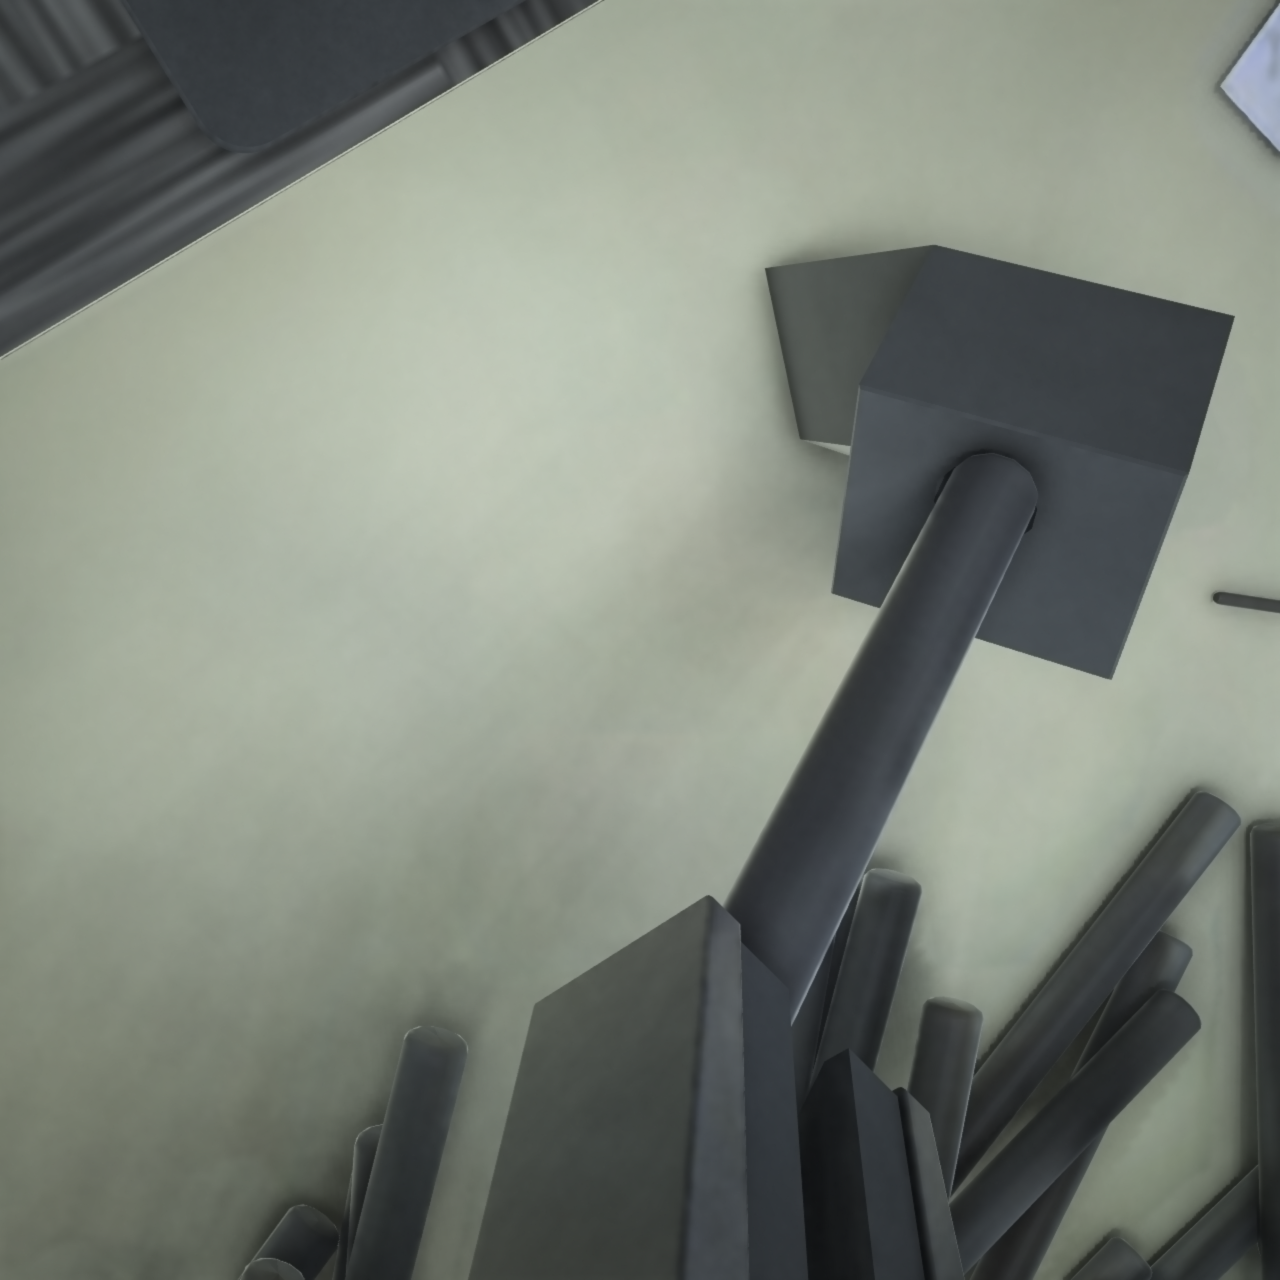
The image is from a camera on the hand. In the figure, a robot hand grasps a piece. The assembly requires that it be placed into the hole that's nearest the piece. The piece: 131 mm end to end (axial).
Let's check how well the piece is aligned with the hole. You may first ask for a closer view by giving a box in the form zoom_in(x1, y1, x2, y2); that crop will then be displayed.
zoom_in(770, 310, 1170, 710)
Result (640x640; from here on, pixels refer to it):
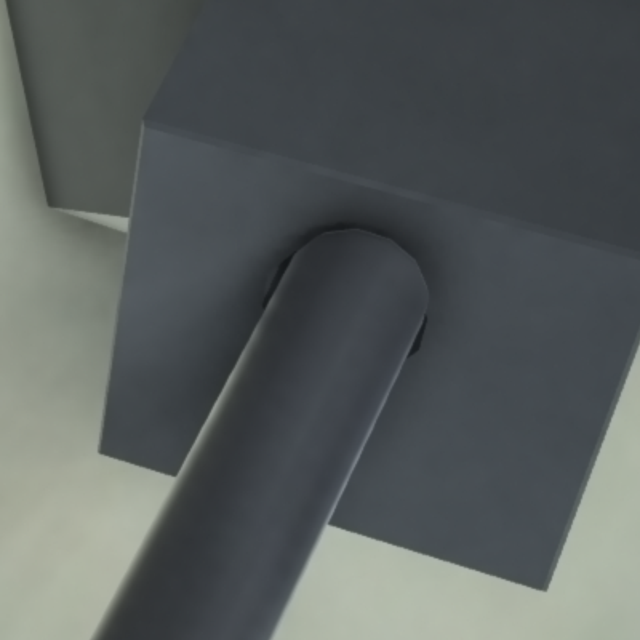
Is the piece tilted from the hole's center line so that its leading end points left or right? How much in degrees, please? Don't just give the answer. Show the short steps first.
Leading end at (365, 274)
30 mm back along its center line: (230, 543)
If it were straight, that would be at (254, 541)
The difference has a component of 21.4 px left
At about 14.32 px/mm, that's 21.4 / 14.32 = 1.5 mm
Its tail end leans asin(1.5 / 30) = 3° that way, so its leading end points right
Answer: right, 3°
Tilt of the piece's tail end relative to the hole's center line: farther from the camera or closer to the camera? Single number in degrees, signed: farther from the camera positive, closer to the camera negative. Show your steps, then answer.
Leading end at (365, 274)
30 mm back along its center line: (230, 543)
If it were straight, that would be at (254, 541)
The difference has a component of 11.3 px farther from the camera
At about 9.29 px/mm, that's 11.3 / 9.29 = 1.2 mm
Its tail end leans asin(1.2 / 30) = 2° that way, so its leading end points closer to the camera
Answer: 2
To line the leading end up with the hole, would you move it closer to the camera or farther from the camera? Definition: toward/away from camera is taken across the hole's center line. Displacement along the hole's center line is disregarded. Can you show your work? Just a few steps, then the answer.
Leading end at (365, 274), hole at (343, 311)
Gap along the axis ≈ 1.6 mm
Pushed straight in, it lands at (370, 262)
Its miss has a component of 55.7 px closer to the camera
Scale that way ≈ 9.44 px/mm
Offset = 55.7 / 9.44 = 5.9 mm
Answer: farther
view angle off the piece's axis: 44°
